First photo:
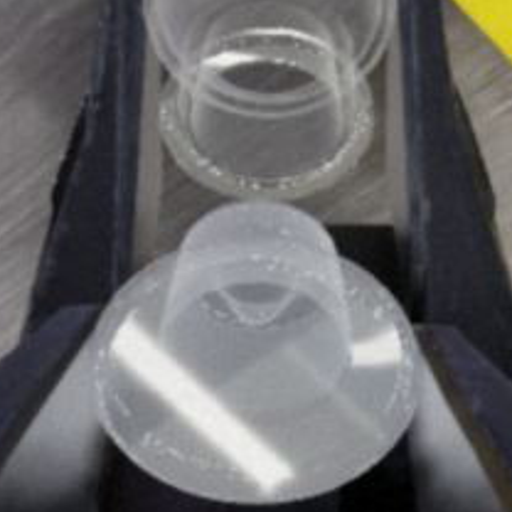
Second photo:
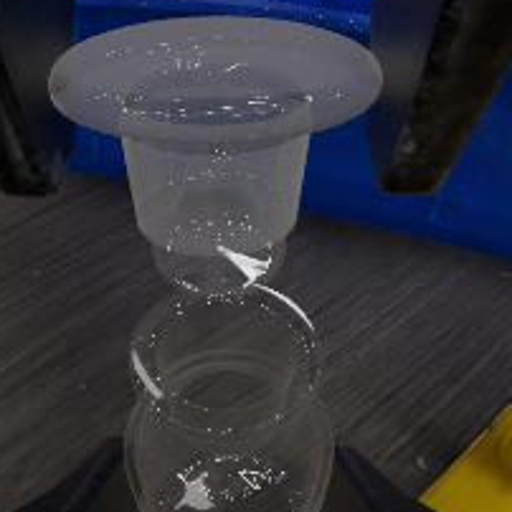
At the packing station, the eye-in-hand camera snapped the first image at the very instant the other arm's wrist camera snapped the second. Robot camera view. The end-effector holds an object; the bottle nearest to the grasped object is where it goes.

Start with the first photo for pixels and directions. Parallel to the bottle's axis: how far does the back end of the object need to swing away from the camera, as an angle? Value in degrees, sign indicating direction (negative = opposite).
9

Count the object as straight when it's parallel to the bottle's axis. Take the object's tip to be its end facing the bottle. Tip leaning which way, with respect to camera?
Away from the camera.
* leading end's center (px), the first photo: (258, 266)
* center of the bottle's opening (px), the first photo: (266, 126)
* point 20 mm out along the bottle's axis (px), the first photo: (264, 219)
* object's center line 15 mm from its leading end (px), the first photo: (255, 344)
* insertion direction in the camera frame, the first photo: [0.01, -0.57, 0.82]
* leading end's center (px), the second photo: (216, 212)
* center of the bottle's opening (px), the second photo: (225, 348)
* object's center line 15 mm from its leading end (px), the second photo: (215, 107)
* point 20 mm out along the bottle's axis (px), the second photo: (222, 262)
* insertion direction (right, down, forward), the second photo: [-0.04, 0.59, 0.81]
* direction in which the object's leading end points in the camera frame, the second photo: [-0.03, 0.71, 0.70]
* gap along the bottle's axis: 29.1 mm
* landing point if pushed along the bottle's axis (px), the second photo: (221, 346)
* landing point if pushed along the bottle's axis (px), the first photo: (261, 124)
